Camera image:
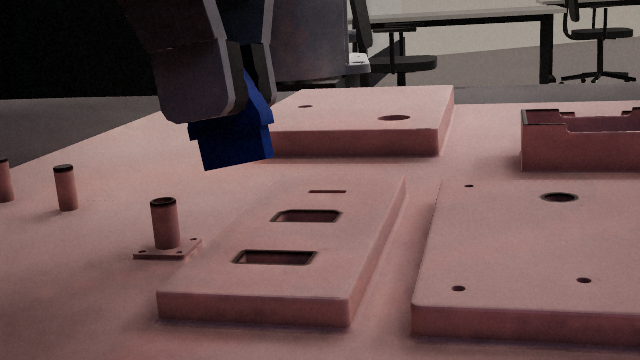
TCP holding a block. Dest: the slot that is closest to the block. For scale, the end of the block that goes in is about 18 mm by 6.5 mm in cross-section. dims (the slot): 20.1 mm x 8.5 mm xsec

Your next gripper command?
Swing the block's rear end 7° right and 10° towards the camera, pivoting on its lower end. Move the block 7.2 mm right and 1.1 mm away from the camera. Then push it straight in.
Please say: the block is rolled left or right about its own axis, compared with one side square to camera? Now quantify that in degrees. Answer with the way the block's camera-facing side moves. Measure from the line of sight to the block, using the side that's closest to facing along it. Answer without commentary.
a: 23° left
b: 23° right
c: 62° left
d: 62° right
a
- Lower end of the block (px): (239, 163)
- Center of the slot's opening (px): (274, 257)
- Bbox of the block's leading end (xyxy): [204, 156, 274, 171]
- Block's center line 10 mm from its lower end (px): (231, 126)
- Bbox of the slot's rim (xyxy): [234, 250, 313, 263]
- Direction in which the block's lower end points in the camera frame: [0.21, 0.97, 0.09]
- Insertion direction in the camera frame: [0.06, 0.97, 0.25]
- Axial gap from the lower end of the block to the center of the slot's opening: 27.4 mm
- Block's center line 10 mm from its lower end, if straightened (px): (236, 126)
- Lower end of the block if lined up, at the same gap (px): (266, 160)
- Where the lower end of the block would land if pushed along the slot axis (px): (248, 260)
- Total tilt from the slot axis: 13°
